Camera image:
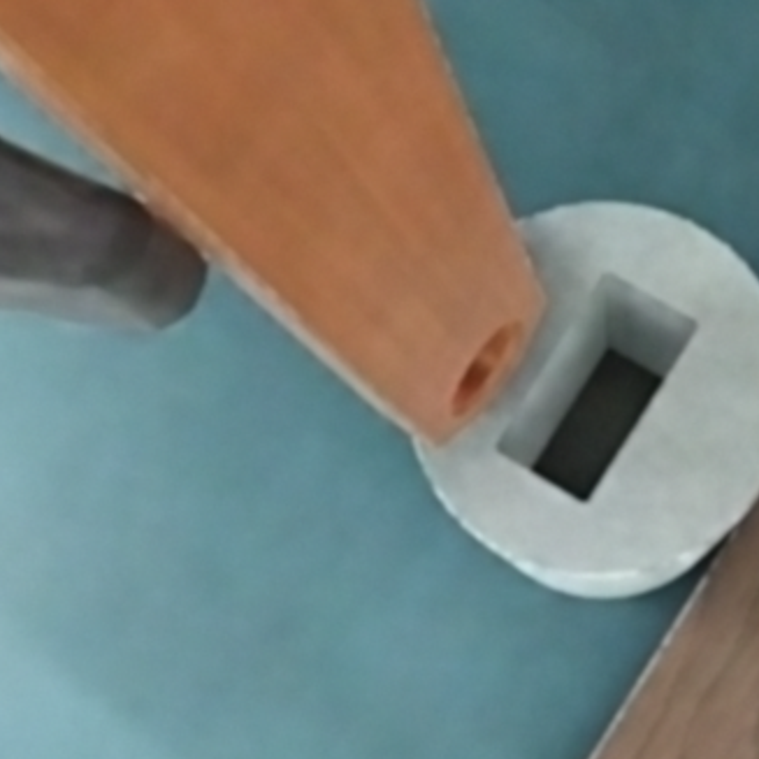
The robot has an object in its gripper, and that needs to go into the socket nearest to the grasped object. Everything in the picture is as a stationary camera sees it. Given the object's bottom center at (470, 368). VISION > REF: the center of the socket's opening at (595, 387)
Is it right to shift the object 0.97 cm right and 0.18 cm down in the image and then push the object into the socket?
No. Tilt the object's top 4° right and 3° down in the image, pivoting on its bottom. Turn it 4° counterclockwise, as seen from its top. Then make that move, and slide it straight in.
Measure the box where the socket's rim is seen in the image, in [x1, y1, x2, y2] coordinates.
[492, 269, 701, 506]
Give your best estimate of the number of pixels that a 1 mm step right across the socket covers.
13.1
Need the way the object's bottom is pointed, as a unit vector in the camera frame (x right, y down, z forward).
[0.25, 0.13, 0.96]
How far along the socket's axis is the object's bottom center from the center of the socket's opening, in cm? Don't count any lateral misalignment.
Can't tell exactly when looking along the axis: roughly 0.00 to 0.50 cm. A side view would settle it.
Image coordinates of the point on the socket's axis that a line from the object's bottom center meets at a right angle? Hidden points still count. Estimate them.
(595, 386)
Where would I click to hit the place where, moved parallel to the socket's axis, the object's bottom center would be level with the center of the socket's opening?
(470, 369)
